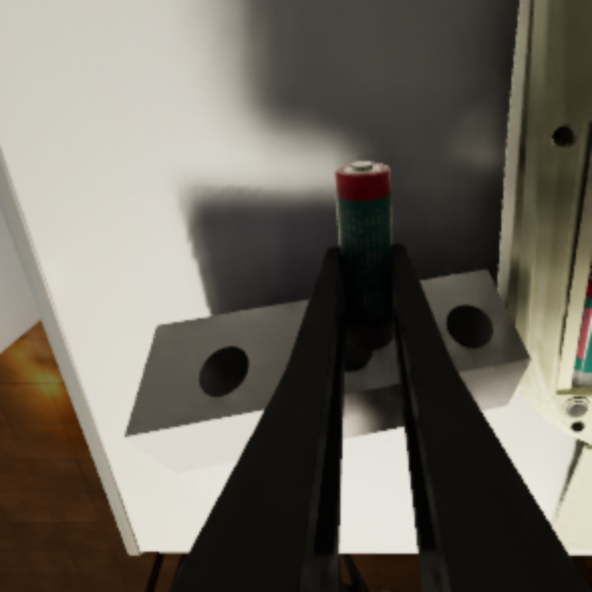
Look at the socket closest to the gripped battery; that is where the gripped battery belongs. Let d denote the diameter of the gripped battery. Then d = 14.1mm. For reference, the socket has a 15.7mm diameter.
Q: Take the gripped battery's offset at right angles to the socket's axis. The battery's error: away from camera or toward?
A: Toward the camera.
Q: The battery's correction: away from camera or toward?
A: Away from the camera.
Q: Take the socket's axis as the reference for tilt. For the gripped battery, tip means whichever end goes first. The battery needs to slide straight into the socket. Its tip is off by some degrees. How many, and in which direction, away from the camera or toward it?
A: 24 degrees, toward the camera.
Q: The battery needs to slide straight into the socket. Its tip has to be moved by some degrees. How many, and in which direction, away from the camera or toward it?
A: 24 degrees, away from the camera.
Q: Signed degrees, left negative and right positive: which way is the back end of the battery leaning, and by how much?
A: +4°
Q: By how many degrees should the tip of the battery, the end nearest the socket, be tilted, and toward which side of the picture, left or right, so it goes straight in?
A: 4° to the right
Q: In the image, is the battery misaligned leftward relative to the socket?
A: No
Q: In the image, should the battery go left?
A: Yes
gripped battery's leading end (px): [370, 334]
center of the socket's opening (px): [350, 347]
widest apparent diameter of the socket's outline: 48 px
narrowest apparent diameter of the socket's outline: 45 px
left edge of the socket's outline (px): [327, 351]
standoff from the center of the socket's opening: 20.7 mm
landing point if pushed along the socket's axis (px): [373, 365]
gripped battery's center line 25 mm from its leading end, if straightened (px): [365, 284]
